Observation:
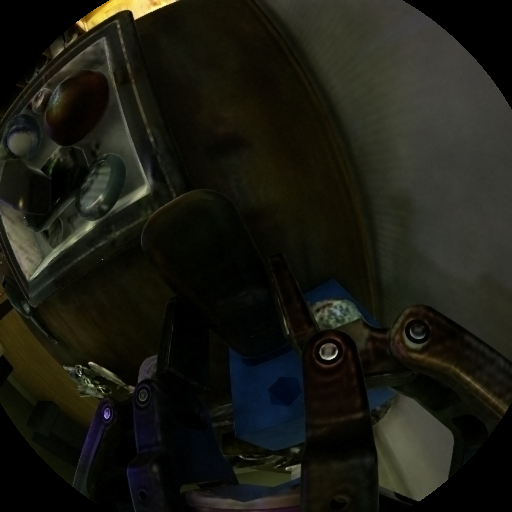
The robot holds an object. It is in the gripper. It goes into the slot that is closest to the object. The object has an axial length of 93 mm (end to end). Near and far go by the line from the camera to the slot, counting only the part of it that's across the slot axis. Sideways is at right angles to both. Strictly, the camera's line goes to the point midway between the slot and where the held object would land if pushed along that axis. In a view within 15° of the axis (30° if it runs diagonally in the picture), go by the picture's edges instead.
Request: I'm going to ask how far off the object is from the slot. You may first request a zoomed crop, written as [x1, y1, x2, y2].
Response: [60, 190, 350, 480]
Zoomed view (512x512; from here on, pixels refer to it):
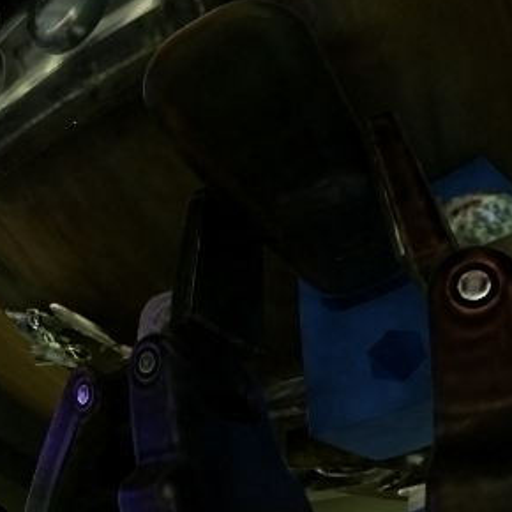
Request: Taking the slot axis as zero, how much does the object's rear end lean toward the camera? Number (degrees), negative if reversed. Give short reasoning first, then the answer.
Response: Leading end at (372, 275)
50 mm back along its center line: (301, 184)
If it were straight, that would be at (292, 162)
The difference has a component of 18.9 px toward the camera
At about 1.75 px/mm, that's 18.9 / 1.75 = 10.8 mm
Its rear end leans asin(10.8 / 50) = 12° that way, so its leading end points away from the camera
Answer: 12
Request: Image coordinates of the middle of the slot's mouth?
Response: (373, 277)
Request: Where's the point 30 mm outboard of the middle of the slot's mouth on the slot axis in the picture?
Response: (330, 217)
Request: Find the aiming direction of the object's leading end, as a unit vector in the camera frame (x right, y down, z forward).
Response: [0.38, 0.73, 0.56]
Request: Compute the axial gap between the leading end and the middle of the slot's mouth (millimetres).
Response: 0.9 mm
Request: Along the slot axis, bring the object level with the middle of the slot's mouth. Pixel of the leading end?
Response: (373, 277)
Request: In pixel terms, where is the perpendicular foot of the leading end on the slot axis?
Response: (372, 276)
